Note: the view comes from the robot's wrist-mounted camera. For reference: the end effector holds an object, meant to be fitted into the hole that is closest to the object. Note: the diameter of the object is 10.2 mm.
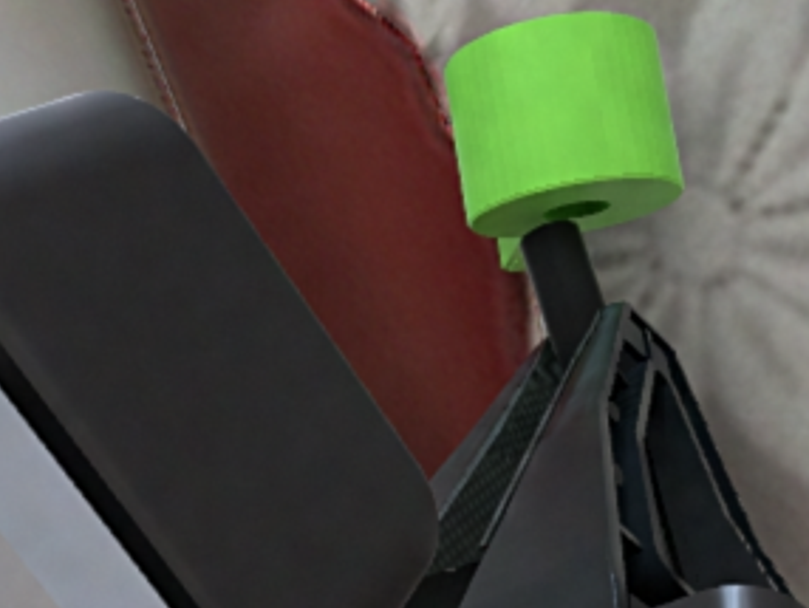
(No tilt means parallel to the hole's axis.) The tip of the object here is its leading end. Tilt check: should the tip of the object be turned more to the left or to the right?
right
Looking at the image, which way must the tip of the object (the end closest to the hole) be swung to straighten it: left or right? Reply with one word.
right
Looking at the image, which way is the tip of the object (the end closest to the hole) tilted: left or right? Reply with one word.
left
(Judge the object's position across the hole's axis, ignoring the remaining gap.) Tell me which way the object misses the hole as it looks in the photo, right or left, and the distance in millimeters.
Left, 5 millimeters
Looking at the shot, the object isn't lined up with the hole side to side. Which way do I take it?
Right
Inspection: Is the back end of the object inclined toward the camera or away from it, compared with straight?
The back end is inclined 13° toward the camera.
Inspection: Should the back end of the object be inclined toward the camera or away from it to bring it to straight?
The back end should be inclined 13° away from the camera.
